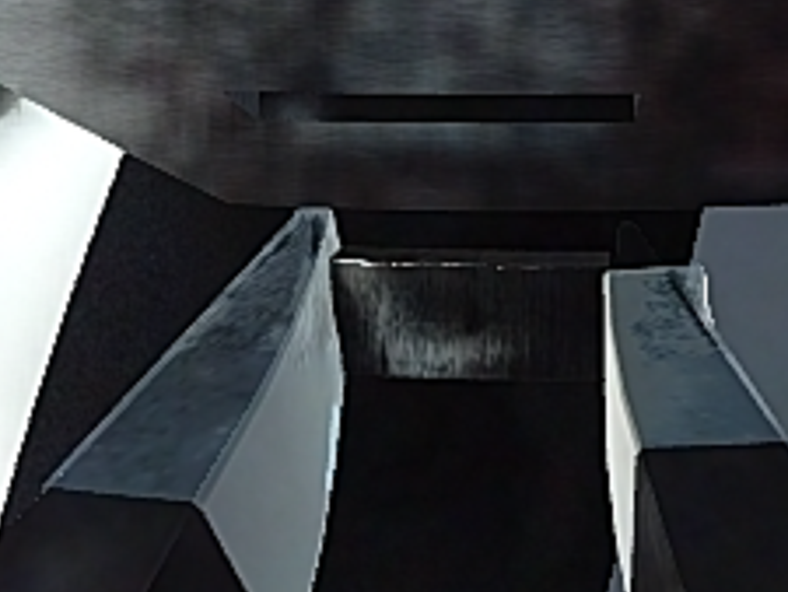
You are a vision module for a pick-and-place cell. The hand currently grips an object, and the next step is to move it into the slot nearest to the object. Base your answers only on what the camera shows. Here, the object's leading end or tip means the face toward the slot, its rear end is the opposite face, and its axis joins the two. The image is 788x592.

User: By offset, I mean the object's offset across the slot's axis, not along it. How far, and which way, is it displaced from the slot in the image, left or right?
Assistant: 2.9 mm right

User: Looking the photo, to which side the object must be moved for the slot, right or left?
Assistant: Left

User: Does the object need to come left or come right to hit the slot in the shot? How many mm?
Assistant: Left, 2.9 mm

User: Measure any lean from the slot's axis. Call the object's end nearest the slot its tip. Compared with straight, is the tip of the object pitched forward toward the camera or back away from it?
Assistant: The tip is pitched forward toward the camera.

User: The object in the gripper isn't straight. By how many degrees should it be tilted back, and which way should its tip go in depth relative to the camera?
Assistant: 19°, tip away from the camera

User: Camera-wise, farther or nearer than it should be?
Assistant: Farther

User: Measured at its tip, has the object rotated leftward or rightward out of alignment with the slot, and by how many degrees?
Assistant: Leftward, 2°

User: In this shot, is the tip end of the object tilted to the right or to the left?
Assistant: It's tilted to the left.
